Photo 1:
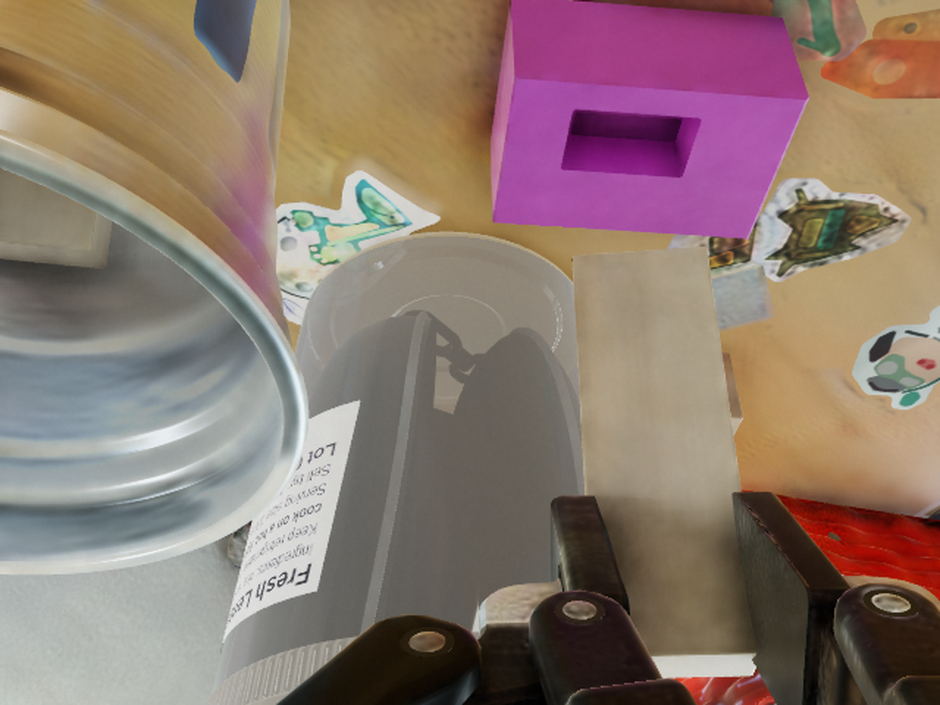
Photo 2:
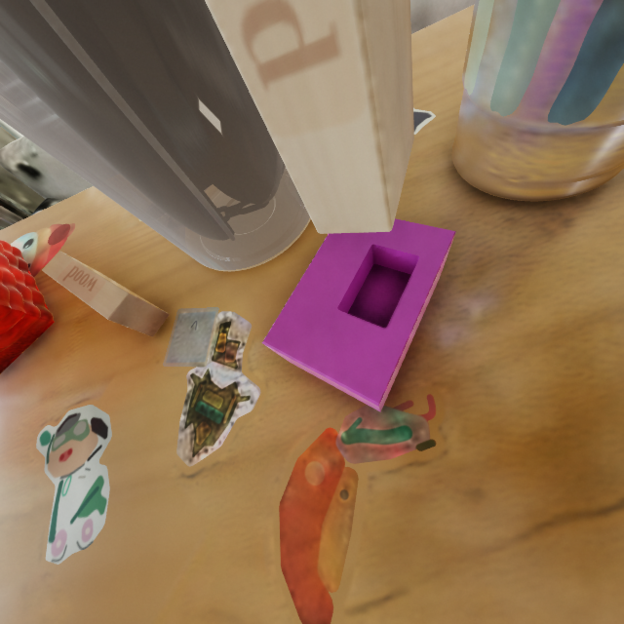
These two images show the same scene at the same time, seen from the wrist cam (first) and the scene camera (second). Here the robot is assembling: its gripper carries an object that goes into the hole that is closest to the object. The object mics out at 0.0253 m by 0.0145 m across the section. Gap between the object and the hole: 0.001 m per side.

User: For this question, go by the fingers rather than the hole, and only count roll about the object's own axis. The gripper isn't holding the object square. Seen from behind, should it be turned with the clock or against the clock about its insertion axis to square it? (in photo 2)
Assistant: It should be turned with the clock.
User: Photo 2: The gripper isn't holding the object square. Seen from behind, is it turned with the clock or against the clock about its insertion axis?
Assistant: It's turned against the clock.
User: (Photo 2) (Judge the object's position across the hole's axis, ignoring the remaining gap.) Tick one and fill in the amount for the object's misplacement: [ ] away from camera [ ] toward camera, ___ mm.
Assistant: Away from camera, 2 mm
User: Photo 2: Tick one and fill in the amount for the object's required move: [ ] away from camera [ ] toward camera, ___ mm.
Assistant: Toward camera, 2 mm
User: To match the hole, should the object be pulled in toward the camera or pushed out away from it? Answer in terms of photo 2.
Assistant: Pulled in
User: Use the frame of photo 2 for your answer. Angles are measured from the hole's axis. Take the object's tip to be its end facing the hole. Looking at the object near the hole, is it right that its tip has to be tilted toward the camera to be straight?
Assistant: No
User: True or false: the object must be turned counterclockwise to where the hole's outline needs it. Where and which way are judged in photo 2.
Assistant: False
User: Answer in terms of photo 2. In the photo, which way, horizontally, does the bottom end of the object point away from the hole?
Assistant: Right
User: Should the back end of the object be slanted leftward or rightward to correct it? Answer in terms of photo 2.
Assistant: It should be slanted rightward.
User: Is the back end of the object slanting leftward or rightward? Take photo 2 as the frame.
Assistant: It slants leftward.
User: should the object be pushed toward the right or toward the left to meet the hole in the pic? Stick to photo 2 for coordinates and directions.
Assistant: toward the right
